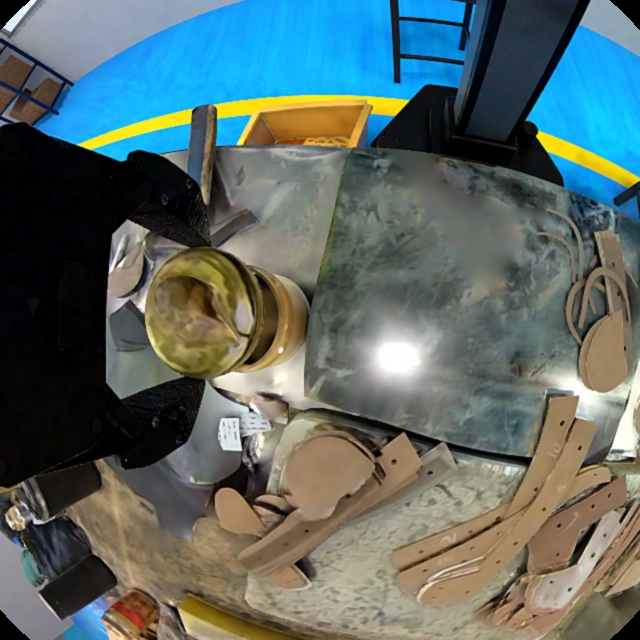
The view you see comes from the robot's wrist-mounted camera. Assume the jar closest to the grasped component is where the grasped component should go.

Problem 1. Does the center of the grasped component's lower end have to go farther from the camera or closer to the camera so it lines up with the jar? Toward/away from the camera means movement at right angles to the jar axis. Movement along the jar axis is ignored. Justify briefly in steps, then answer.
Leading end at x=203, y=312, jar at x=231, y=318
Gap along the axis ≈ 30.5 mm
Pushed straight on, it lands at x=226, y=314
Its miss has a component of 4.9 px farther from the camera
Scale that way ≈ 1.16 px/mm
Offset = 4.9 / 1.16 = 4.2 mm
Final answer: closer
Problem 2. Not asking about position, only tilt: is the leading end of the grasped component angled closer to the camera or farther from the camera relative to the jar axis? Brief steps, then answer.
Leading end at x=203, y=312
30 mm back along its center line: x=178, y=311
If it were straight, that would be at x=173, y=311
The difference has a component of 4.9 px closer to the camera
At about 1.32 px/mm, that's 4.9 / 1.32 = 3.7 mm
Its rear end leans asin(3.7 / 30) = 7° that way, so its leading end points farther from the camera
Final answer: farther
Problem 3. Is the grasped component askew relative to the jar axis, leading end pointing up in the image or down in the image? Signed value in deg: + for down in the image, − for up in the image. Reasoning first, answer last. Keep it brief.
Leading end at x=203, y=312
30 mm back along its center line: x=178, y=311
If it were straight, that would be at x=173, y=311
The difference has a component of 0.1 px down in the image
At about 1.79 px/mm, that's 0.1 / 1.79 = 0.1 mm
Its rear end leans asin(0.1 / 30) = 0° that way
Final answer: 0
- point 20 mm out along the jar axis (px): x=216, y=317
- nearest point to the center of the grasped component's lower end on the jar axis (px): x=208, y=317
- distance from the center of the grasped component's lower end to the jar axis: 5.0 mm
